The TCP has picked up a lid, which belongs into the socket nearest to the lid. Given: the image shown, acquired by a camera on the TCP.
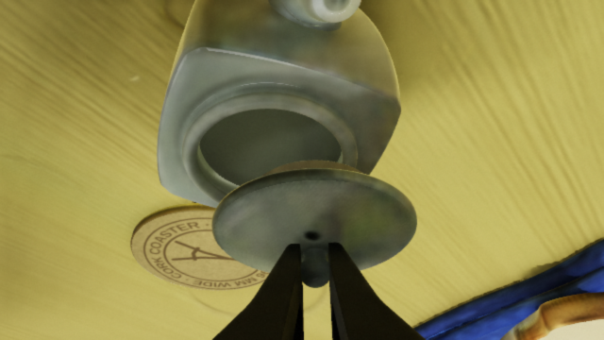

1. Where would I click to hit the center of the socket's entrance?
(270, 167)
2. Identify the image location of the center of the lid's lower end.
(313, 197)
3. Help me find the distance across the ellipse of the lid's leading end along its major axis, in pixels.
127 px
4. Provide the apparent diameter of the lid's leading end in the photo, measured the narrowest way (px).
70 px
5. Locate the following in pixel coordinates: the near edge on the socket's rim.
(267, 109)
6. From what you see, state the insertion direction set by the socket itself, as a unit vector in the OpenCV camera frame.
[-0.01, -0.75, 0.67]
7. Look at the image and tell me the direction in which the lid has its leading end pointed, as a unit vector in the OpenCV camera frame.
[-0.01, -0.80, 0.60]
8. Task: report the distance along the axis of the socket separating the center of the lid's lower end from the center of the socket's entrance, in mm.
2.8 mm
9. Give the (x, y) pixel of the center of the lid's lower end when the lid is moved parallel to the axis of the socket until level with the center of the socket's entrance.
(312, 190)
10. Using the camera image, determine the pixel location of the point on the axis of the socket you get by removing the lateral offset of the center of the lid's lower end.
(270, 174)
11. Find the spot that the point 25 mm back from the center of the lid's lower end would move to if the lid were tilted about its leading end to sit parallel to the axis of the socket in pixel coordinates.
(316, 276)
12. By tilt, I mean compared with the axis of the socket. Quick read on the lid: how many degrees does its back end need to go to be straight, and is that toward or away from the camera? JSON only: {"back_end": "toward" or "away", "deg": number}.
{"back_end": "toward", "deg": 5}
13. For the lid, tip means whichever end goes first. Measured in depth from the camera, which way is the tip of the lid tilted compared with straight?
Toward the camera
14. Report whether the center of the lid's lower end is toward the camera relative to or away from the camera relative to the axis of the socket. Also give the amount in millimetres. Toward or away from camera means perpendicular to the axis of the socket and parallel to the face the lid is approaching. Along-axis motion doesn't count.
Away, 10.2 mm
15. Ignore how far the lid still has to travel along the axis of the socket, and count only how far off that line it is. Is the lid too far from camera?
Yes
